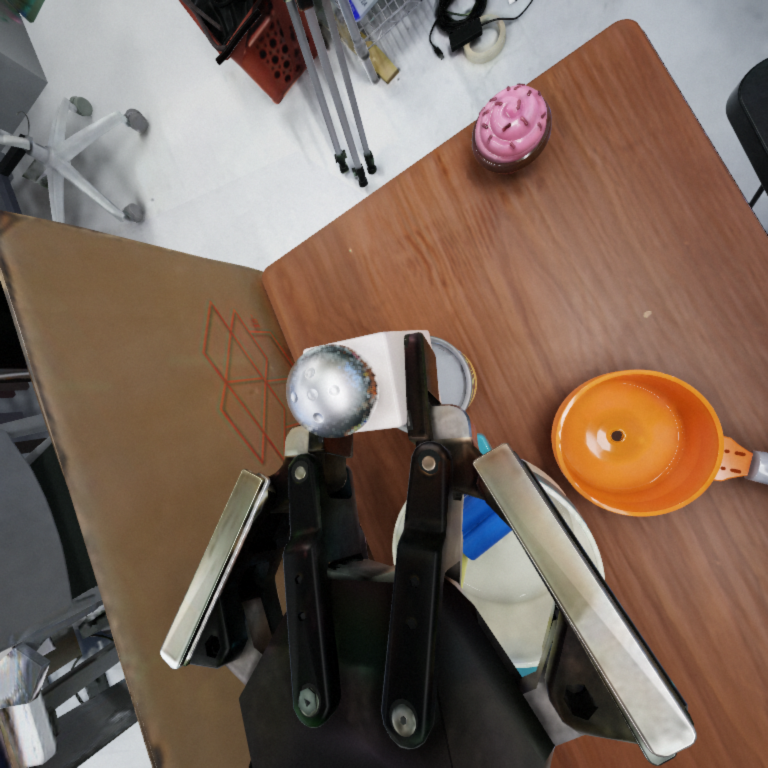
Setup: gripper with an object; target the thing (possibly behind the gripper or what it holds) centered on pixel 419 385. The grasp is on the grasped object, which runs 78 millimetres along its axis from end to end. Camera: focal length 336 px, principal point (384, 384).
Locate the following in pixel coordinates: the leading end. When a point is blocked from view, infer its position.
(399, 374)
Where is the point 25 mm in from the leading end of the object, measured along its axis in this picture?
(381, 378)
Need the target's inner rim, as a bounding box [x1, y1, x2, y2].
[378, 340, 465, 429]
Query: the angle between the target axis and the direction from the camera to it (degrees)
14
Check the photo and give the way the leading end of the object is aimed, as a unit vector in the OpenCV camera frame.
[0.32, -0.09, 0.94]
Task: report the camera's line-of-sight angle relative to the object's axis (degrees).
16
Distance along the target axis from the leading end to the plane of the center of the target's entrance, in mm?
Unclear when looking along the axis: roughly 55 to 78 mm. A side view would settle it.
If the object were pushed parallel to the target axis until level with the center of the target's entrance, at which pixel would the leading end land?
(429, 374)
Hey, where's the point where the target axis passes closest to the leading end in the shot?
(386, 390)
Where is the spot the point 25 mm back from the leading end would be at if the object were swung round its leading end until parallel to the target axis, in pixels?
(380, 375)
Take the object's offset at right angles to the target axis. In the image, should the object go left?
Yes
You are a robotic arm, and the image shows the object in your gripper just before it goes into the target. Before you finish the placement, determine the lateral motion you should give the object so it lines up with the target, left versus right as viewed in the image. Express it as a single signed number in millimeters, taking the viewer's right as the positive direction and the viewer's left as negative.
-6.3 mm
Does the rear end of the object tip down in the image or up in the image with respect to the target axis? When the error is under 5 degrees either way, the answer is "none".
none
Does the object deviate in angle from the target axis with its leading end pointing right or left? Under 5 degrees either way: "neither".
neither
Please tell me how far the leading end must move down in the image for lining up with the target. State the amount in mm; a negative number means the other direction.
7.4
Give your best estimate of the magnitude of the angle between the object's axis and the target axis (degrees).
4
